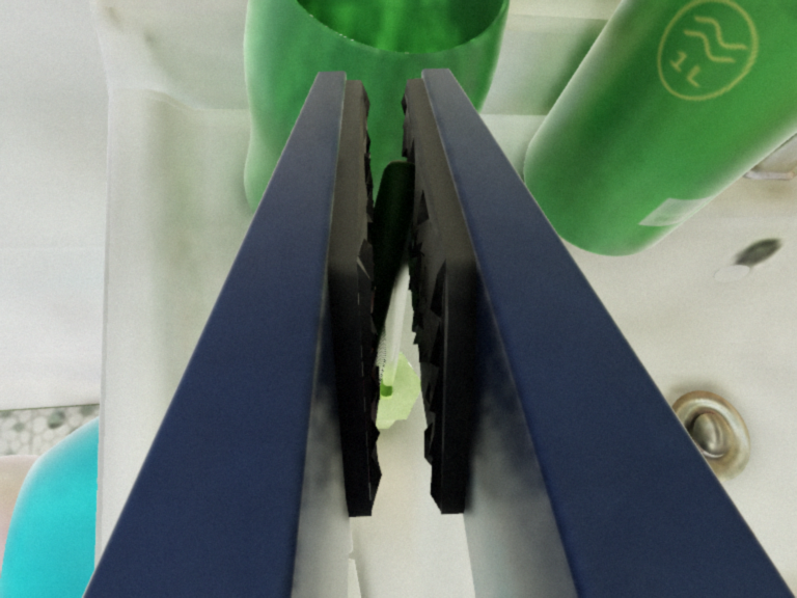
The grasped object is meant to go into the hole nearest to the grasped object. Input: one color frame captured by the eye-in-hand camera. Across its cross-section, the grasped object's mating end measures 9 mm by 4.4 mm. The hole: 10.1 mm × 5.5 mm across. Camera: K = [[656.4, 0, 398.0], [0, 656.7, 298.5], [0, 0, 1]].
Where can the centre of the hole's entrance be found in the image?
[385, 387]
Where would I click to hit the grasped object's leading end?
[389, 375]
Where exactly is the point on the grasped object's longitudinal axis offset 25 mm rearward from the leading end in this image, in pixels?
[390, 369]
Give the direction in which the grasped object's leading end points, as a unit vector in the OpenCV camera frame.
[-0.02, 0.21, 0.98]
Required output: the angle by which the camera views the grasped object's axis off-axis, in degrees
5.5°
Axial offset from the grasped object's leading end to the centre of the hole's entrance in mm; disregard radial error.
Can't tell exactly from nearly end-on: probably 0 to 13 mm. A side view would settle it.
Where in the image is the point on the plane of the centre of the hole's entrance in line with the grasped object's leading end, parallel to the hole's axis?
[389, 375]
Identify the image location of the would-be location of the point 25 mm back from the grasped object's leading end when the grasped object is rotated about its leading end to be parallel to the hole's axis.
[389, 380]
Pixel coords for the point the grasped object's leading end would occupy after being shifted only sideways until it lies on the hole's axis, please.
[385, 387]
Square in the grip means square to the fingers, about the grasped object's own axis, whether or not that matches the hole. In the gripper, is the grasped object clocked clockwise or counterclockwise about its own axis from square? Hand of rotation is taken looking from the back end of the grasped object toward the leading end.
clockwise
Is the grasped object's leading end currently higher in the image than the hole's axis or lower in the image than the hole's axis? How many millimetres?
higher, 5 mm
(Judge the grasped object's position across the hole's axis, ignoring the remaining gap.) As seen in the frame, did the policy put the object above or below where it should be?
Above
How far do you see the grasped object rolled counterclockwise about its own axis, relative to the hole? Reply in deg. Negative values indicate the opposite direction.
-16.7
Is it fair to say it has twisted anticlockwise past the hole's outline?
No
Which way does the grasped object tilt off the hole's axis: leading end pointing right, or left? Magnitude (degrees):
left, 0.5°
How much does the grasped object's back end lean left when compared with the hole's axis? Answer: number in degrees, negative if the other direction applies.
-0.5
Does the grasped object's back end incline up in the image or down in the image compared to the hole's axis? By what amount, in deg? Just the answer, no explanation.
up, 9.3°
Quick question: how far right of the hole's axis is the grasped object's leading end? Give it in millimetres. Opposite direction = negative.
2
